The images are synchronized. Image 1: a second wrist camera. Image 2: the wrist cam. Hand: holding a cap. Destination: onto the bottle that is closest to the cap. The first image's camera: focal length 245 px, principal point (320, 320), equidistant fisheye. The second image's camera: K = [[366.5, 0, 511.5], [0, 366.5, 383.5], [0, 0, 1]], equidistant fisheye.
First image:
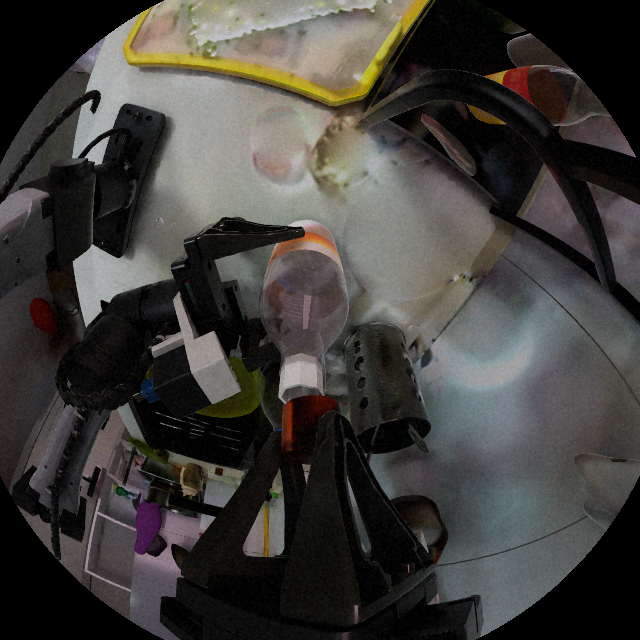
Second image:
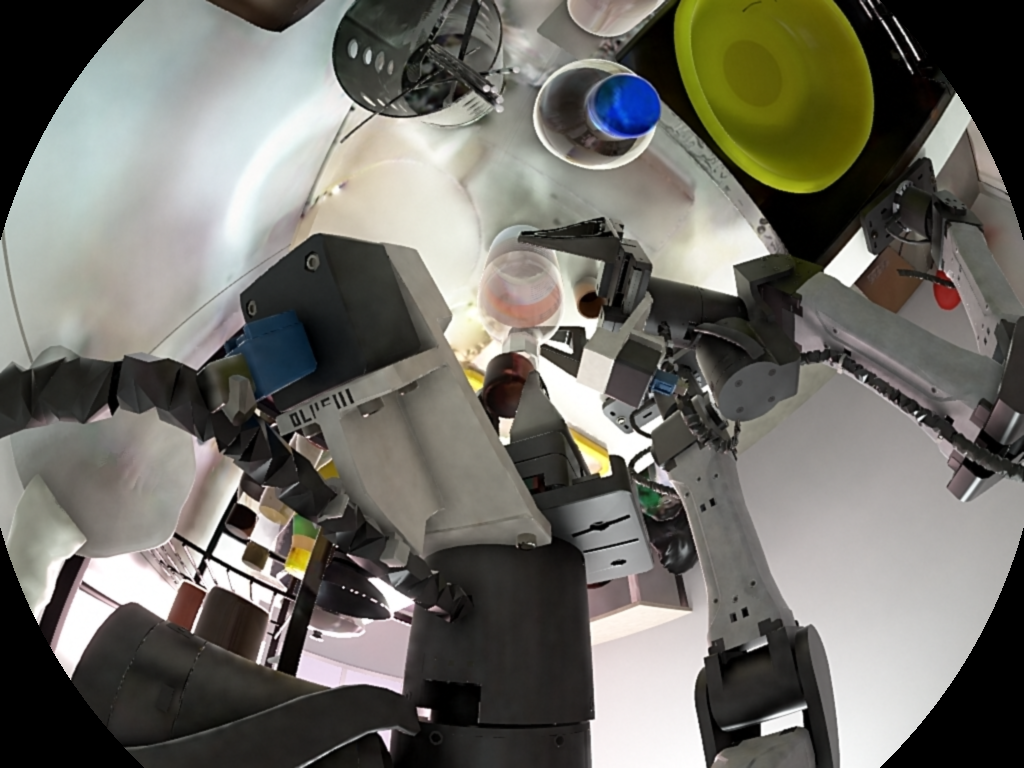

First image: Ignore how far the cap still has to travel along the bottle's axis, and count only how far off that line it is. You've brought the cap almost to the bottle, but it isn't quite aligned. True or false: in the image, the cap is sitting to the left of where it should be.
False
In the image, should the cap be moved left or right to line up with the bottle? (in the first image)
Left
